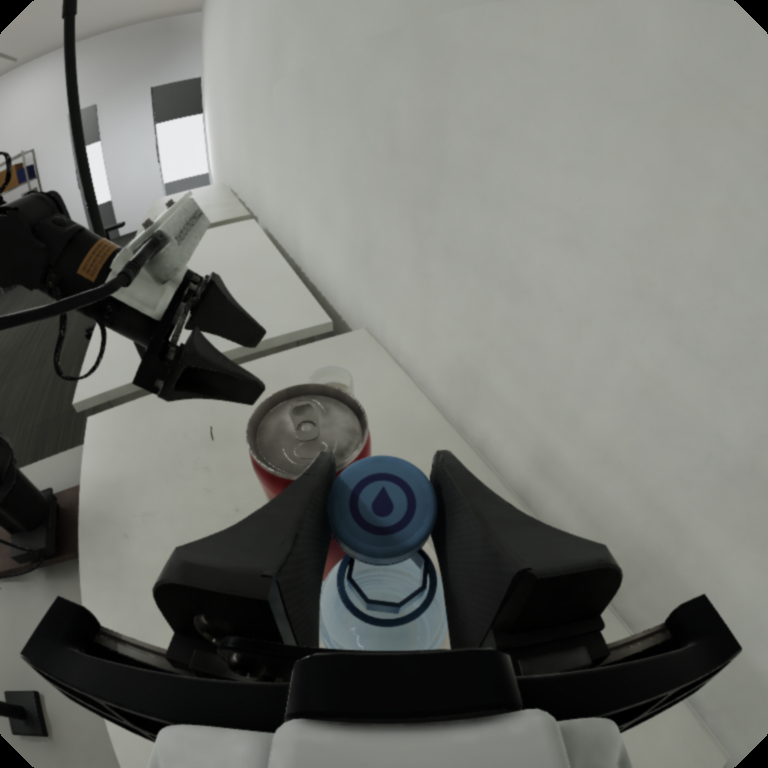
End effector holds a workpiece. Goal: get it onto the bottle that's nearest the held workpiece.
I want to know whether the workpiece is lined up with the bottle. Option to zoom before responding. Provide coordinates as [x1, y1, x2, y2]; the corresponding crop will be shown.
[260, 420, 510, 670]
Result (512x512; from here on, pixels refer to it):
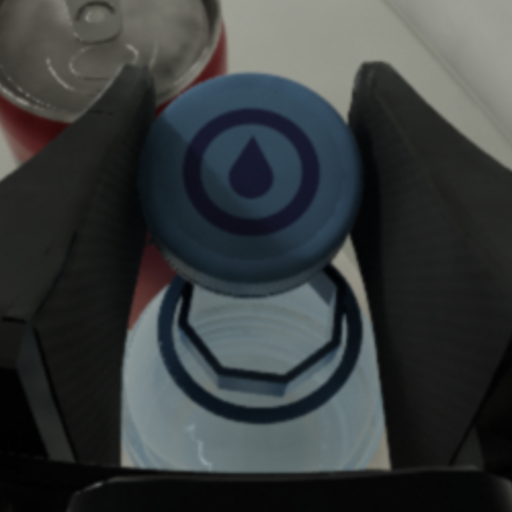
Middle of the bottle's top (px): [262, 304]
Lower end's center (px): [248, 197]
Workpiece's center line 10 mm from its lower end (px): [250, 177]
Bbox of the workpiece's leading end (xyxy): [144, 103, 352, 298]
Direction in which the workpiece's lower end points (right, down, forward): [-0.03, 0.60, 0.80]
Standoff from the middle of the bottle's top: 6 mm
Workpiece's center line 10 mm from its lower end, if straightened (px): [250, 165]
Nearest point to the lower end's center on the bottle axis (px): [264, 290]
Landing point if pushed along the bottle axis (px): [248, 215]
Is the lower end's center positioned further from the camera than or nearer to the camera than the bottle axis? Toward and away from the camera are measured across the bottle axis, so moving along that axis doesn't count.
Further
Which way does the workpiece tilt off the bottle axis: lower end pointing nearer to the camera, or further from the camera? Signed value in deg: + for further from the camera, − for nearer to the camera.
11
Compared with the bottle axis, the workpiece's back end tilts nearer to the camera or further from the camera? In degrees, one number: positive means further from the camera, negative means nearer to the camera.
-11
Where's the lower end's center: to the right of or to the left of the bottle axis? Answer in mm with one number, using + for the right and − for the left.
-3
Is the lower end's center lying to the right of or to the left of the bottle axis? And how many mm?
3 mm left
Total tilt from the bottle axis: 11°
